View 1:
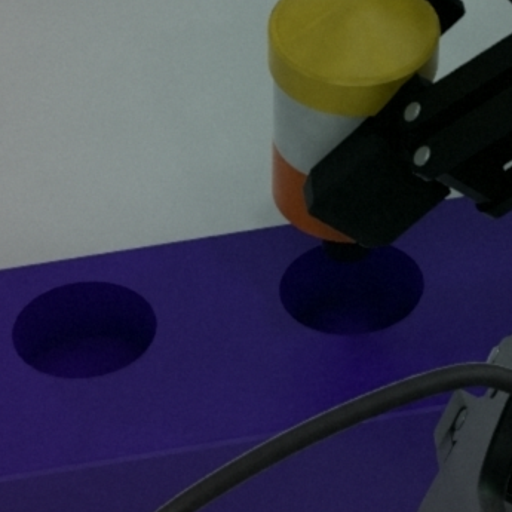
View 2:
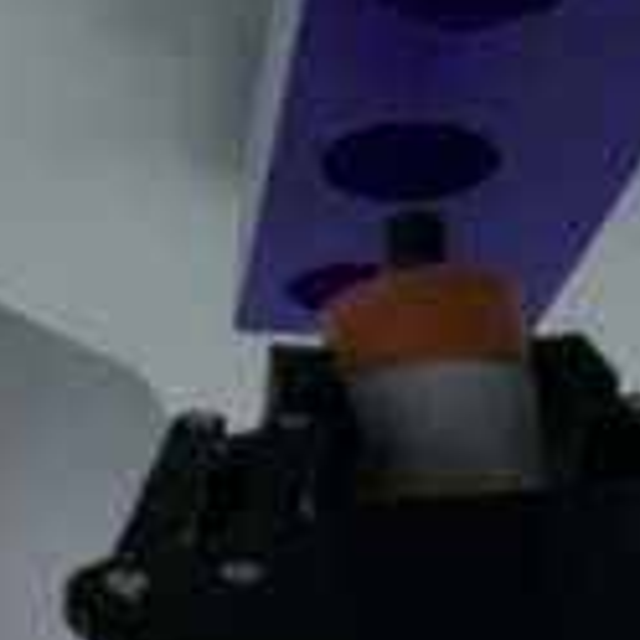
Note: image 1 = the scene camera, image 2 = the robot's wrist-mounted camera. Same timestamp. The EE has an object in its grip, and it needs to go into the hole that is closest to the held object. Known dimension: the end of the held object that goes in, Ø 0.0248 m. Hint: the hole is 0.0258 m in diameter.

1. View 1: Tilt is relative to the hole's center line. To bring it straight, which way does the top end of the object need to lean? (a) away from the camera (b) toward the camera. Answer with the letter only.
a
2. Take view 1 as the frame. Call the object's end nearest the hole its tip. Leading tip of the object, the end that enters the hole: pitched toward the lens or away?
Away
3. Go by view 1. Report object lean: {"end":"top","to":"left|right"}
{"end":"top","to":"right"}
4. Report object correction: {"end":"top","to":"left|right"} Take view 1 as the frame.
{"end":"top","to":"left"}
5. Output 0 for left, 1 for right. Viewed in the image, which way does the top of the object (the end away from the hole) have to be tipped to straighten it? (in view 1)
0
